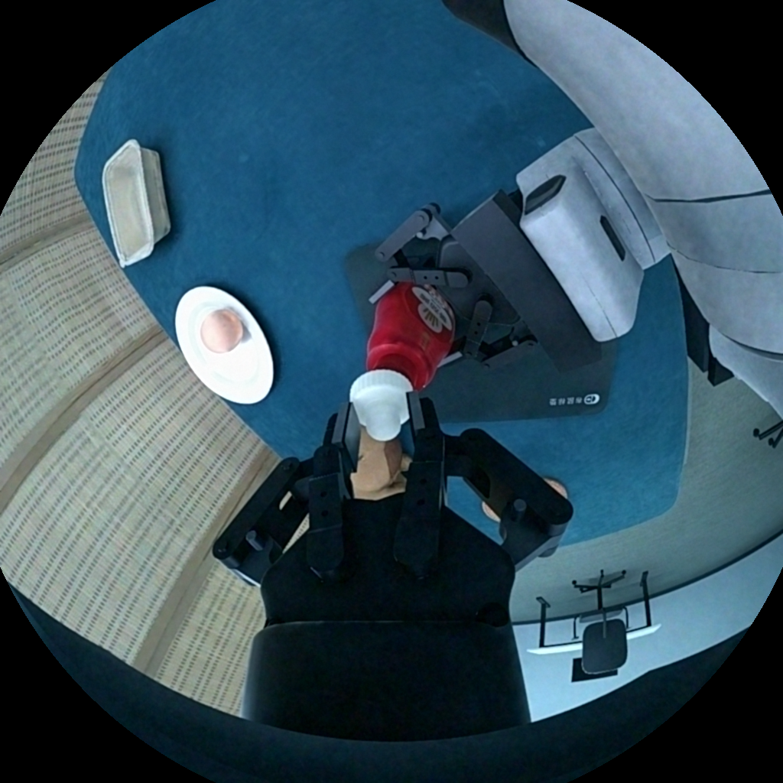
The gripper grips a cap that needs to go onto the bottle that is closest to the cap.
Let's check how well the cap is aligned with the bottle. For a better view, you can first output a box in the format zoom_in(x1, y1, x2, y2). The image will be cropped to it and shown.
zoom_in(310, 330, 430, 450)
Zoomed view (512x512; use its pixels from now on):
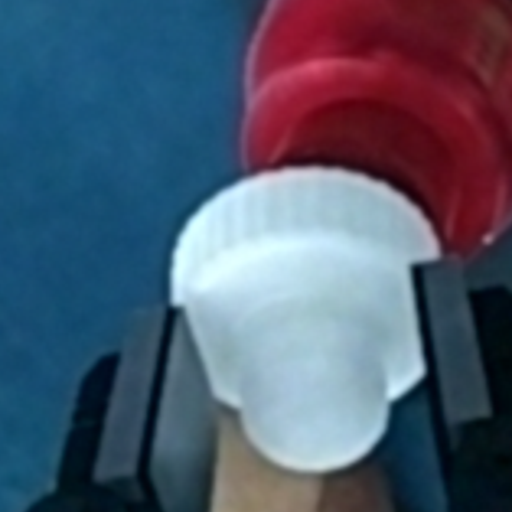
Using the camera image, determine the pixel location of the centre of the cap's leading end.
[307, 271]
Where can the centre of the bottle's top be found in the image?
[350, 221]
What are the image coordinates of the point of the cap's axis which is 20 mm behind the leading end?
[312, 372]
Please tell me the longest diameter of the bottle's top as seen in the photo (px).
196
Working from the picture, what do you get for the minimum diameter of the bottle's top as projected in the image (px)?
155
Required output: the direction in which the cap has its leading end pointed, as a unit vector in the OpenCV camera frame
[-0.06, -0.68, 0.73]
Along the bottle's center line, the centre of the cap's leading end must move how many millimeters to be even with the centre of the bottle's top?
13 mm
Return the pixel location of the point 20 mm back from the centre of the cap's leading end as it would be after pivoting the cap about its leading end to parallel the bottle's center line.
[268, 360]
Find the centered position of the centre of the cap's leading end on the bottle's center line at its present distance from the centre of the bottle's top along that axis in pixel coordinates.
[329, 272]
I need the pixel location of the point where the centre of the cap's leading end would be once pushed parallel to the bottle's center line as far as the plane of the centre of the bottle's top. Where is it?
[329, 220]
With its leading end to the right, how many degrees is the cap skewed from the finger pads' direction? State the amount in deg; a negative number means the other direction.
0
